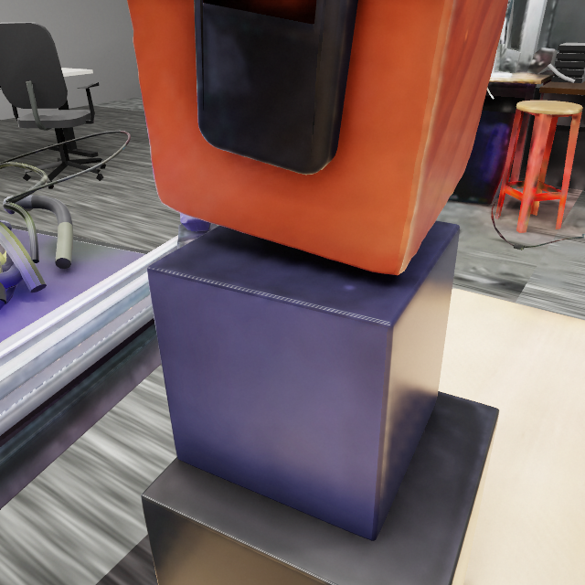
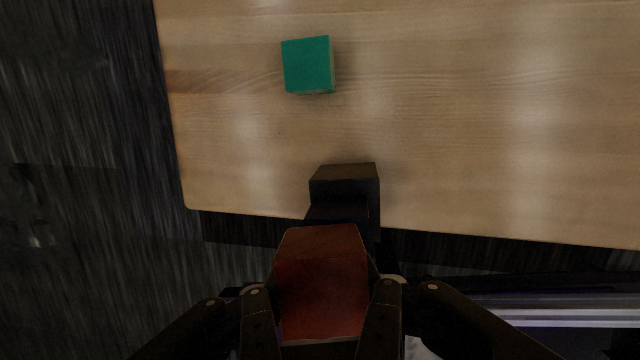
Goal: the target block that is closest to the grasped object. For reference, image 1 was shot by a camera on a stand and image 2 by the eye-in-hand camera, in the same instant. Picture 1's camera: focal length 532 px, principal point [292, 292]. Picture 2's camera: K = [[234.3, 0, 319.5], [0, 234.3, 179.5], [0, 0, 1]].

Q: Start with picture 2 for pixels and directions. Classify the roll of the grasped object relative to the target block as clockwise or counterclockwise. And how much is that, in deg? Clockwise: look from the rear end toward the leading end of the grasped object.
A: 1 degree counterclockwise
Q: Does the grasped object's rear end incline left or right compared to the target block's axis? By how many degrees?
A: 7 degrees right
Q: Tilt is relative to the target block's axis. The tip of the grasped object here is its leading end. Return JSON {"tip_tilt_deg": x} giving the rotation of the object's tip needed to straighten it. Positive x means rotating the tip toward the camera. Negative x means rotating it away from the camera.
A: {"tip_tilt_deg": 9}
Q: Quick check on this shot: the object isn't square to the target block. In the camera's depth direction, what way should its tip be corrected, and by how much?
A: Toward the camera, 9°
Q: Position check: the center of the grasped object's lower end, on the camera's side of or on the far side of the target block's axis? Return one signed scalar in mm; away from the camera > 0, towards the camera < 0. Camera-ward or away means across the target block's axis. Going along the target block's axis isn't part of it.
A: 4.5
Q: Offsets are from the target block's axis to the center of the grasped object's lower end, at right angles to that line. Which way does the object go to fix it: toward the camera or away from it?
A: Toward the camera, 4.5 mm.
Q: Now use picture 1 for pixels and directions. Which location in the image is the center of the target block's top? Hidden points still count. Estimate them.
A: [315, 242]
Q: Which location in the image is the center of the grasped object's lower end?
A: [324, 187]
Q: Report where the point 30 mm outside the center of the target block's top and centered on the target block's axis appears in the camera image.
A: [316, 89]
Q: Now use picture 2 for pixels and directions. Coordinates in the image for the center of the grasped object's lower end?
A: [324, 257]
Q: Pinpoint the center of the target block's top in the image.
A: [337, 247]
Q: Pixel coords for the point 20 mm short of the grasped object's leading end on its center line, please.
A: [324, 271]
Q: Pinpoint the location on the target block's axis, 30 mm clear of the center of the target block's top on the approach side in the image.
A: [333, 273]
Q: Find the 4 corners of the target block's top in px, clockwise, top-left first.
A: [302, 218], [369, 218], [370, 276], [309, 273]
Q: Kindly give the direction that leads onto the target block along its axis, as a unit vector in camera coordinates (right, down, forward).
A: [0.16, -0.28, 0.95]
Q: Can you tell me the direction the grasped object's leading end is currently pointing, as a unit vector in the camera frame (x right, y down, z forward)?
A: [0.02, -0.15, 0.99]
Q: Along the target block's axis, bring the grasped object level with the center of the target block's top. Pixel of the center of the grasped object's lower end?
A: [325, 250]
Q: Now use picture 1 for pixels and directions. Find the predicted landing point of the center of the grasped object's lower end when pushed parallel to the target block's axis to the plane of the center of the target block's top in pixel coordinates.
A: [323, 226]
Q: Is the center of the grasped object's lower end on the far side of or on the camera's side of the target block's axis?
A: Far side
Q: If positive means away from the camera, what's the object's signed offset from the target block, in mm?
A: +9.2 mm
